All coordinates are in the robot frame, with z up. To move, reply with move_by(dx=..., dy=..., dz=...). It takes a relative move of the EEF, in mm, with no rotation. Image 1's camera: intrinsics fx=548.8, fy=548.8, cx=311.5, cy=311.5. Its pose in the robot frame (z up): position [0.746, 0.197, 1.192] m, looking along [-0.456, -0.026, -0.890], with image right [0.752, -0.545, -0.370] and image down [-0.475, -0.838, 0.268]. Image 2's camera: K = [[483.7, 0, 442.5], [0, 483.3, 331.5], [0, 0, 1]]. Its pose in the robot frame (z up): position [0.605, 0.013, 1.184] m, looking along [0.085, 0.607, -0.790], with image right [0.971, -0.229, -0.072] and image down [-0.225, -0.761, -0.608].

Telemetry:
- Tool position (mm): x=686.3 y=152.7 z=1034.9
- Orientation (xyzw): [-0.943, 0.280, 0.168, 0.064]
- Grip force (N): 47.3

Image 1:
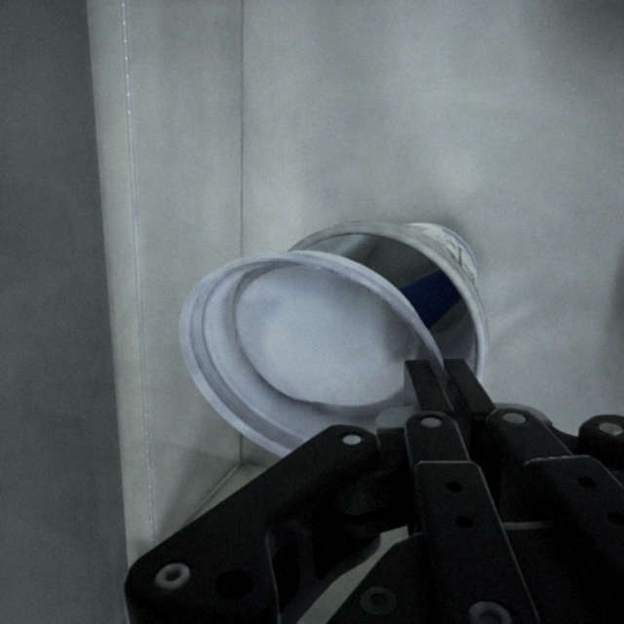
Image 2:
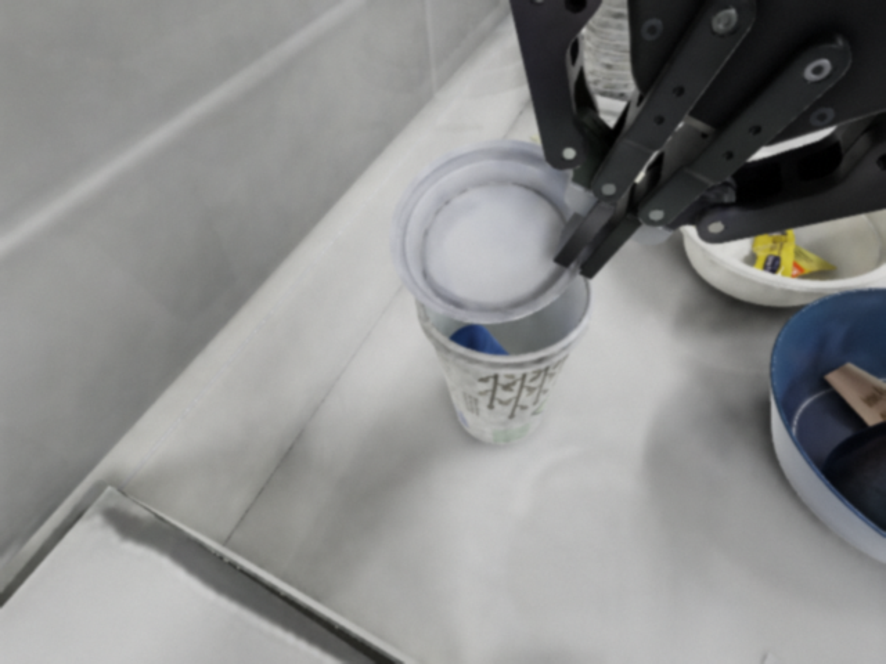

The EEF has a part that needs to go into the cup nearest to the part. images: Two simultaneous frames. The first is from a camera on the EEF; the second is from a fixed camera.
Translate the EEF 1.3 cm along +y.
move_by(dx=0.0, dy=13.0, dz=0.0)
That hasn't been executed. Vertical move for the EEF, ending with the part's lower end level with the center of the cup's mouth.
move_by(dx=0.0, dy=0.0, dz=-18.9)
